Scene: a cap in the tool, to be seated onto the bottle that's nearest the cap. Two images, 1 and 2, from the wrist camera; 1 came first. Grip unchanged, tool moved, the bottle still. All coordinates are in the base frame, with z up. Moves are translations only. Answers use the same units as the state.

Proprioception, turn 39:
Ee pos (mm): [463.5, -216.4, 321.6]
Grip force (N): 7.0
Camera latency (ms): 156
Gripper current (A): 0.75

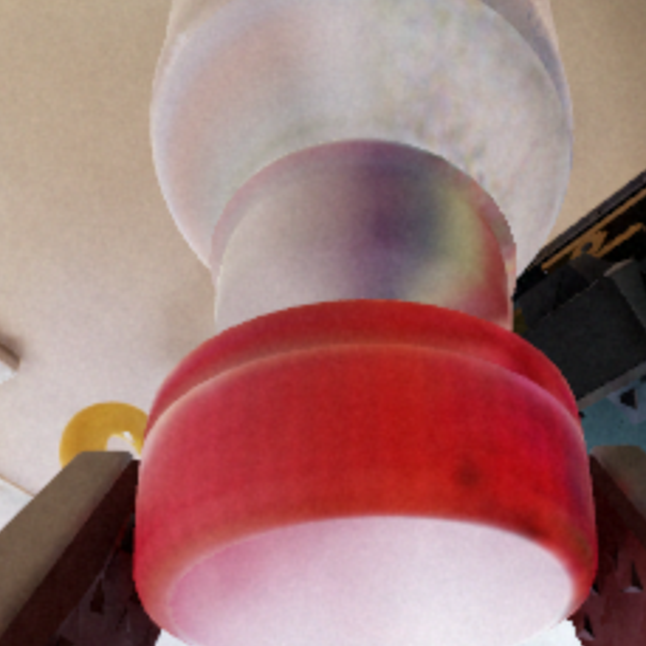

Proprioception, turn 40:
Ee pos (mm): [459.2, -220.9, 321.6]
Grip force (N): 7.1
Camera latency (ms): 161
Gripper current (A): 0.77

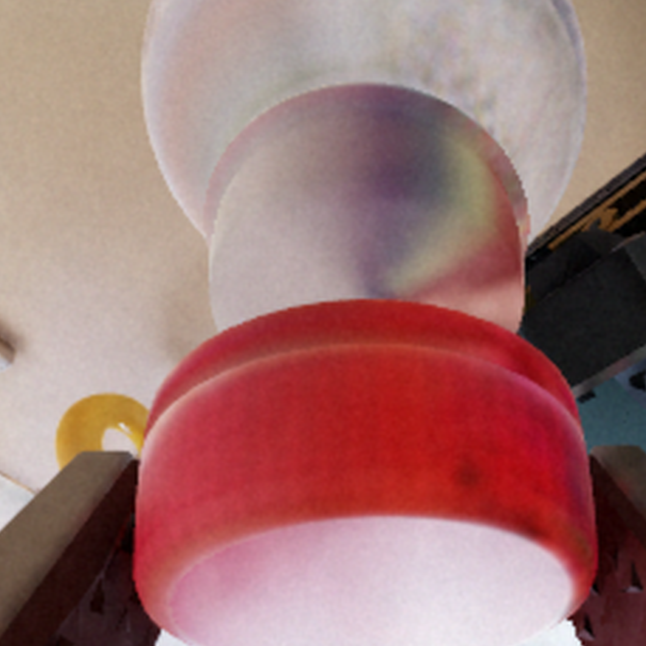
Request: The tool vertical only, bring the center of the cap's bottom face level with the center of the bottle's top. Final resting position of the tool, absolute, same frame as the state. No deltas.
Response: [459.2, -220.9, 302.1]
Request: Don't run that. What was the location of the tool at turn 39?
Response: [463.5, -216.4, 321.6]
